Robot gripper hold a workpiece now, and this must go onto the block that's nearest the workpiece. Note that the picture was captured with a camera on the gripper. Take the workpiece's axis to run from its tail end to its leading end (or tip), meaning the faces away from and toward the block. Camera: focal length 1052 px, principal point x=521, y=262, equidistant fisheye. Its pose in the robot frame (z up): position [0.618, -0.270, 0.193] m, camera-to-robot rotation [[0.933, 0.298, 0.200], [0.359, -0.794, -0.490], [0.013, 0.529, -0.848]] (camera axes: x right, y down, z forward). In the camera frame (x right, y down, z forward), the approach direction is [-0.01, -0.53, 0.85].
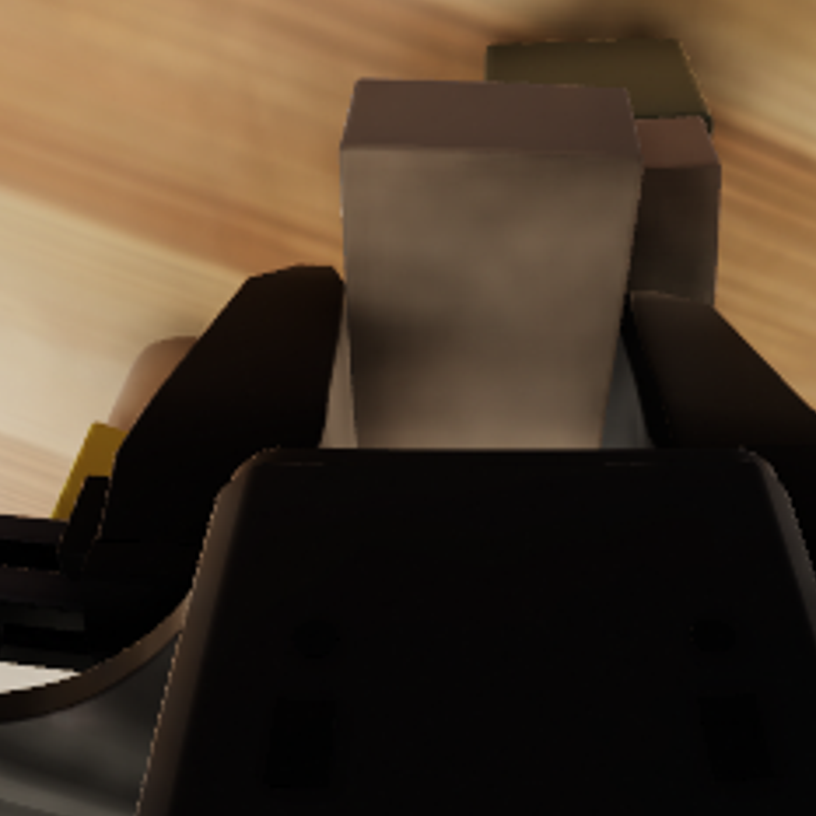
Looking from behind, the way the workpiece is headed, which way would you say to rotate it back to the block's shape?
Counterclockwise.
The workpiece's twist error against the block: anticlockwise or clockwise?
The twist error is clockwise.
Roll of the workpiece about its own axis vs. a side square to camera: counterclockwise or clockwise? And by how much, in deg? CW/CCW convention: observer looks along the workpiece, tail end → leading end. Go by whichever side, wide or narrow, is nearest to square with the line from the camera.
1.7 degrees clockwise
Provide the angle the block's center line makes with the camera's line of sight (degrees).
33.2
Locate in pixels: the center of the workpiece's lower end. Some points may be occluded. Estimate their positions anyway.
x=481, y=304
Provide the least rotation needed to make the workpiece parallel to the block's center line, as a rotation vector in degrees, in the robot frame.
[-4, -2, 0]
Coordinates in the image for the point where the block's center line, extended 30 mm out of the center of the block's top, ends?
x=622, y=443
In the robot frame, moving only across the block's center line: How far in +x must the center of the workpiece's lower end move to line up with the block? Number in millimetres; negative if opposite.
+13.1
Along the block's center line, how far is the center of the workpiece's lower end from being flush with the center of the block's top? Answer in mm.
3.6 mm
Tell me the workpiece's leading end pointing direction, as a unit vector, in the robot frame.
[-0.04, 0.07, -1.00]
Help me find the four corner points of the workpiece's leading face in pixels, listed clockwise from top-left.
x=355, y=75, x=628, y=85, x=576, y=474, x=370, y=468
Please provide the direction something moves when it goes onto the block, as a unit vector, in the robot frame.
[0.00, 0.00, -1.00]
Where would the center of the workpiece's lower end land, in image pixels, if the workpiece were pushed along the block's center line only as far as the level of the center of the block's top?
x=481, y=287
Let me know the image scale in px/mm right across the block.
8.2
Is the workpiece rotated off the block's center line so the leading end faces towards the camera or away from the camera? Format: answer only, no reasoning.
Towards
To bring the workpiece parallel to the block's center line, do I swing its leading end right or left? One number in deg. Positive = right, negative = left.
+0.5
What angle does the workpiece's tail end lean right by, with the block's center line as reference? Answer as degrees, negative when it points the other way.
+0.5
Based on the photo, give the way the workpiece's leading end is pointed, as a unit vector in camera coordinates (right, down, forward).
[-0.03, -0.59, 0.80]
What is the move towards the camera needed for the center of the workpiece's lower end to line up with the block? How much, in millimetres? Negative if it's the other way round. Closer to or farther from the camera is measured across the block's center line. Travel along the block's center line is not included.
+0.4
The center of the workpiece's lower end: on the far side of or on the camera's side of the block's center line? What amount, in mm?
0.4 mm to the far side
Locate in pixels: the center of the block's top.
x=600, y=278
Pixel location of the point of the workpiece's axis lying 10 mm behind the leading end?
x=480, y=359
